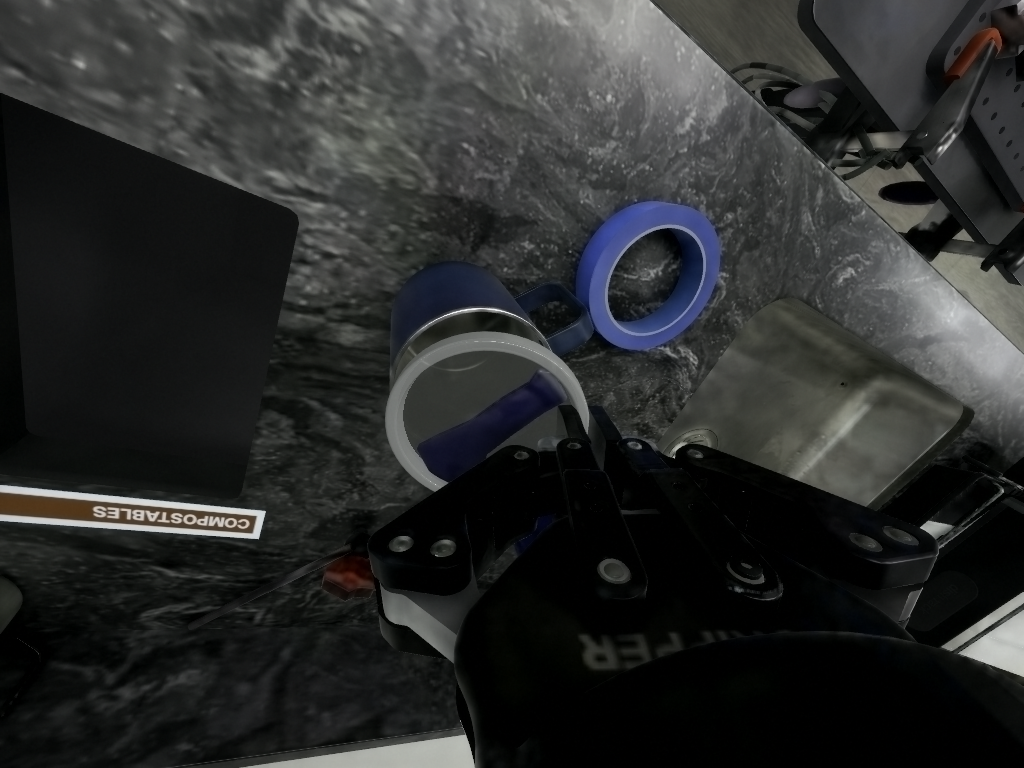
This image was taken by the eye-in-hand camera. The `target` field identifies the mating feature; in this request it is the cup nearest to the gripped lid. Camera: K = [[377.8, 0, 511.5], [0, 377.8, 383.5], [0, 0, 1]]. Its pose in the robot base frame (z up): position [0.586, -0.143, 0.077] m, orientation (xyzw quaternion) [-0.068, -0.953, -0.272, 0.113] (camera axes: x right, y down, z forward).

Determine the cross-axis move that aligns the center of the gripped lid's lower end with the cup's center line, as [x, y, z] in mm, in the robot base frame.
[0.1, -1.2, 0.0]

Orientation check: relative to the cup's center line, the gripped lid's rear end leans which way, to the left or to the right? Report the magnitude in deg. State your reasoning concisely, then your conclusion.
Leading end at [488, 422]
10 mm back along its center line: [487, 435]
If it were straight, that would be at [493, 435]
The difference has a component of 5.2 px to the left
At about 2.29 px/mm, that's 5.2 / 2.29 = 2.3 mm
Its rear end leans asin(2.3 / 10) = 13° that way, so its leading end points to the right
Final answer: 13° left

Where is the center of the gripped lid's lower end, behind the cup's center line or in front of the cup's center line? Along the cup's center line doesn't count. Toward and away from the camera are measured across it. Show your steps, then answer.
Leading end at [488, 422], cup at [477, 388]
Gap along the axis ≈ 28.4 mm
Pushed straight on, it lands at [477, 390]
Its miss has a component of 1.9 px away from the viewer
Scale that way ≈ 1.61 px/mm
Offset = 1.9 / 1.61 = 1.2 mm
Final answer: behind

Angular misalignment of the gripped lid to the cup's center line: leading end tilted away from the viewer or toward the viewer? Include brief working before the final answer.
Leading end at [488, 422]
10 mm back along its center line: [487, 435]
If it were straight, that would be at [493, 435]
The difference has a component of 1.4 px toward the viewer
At about 1.75 px/mm, that's 1.4 / 1.75 = 0.8 mm
Its rear end leans asin(0.8 / 10) = 5° that way, so its leading end points away from the viewer
Final answer: away

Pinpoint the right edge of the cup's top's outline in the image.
[556, 361]

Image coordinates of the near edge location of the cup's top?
[451, 311]

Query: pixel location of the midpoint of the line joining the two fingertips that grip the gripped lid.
[578, 425]

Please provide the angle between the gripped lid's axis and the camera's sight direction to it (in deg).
36

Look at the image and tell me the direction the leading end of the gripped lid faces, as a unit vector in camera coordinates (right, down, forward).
[-0.01, -0.50, 0.87]

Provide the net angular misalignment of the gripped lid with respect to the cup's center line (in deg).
14
